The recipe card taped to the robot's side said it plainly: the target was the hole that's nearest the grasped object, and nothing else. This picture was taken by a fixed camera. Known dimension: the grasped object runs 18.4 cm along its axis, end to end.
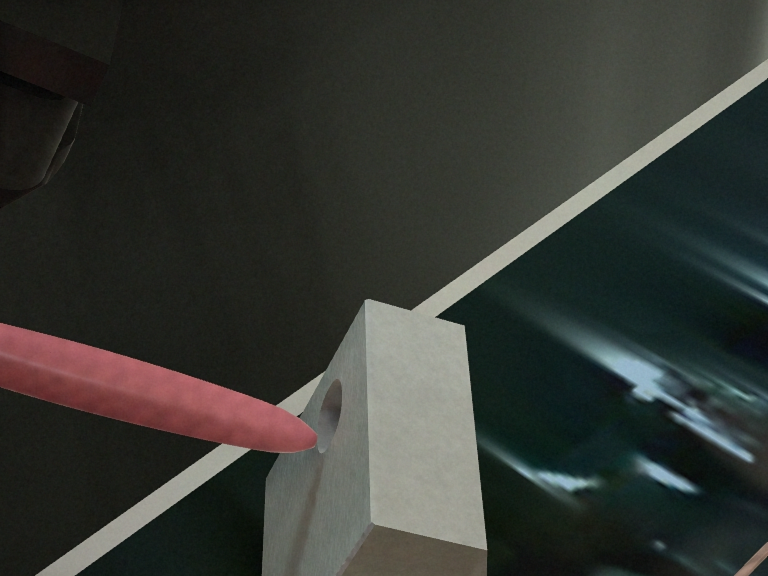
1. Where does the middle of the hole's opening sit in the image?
(329,415)
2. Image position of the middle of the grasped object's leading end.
(315,440)
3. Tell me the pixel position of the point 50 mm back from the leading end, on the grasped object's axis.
(50,369)
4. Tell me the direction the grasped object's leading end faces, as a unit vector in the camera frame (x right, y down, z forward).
[0.92, 0.28, 0.29]
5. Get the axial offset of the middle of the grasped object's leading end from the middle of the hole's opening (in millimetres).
2 mm
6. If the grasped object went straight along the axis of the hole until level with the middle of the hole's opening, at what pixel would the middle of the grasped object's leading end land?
(327,443)
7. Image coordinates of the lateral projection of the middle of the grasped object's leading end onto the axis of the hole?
(317,412)
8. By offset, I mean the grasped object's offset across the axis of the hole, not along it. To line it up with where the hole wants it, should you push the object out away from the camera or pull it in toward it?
Push out
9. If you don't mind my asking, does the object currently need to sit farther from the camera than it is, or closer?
farther
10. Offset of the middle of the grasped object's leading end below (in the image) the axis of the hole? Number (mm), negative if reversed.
5
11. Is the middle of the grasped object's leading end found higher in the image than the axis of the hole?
no
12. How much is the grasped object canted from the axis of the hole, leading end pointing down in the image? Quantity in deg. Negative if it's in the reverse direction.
1
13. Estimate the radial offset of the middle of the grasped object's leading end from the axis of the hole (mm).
6 mm
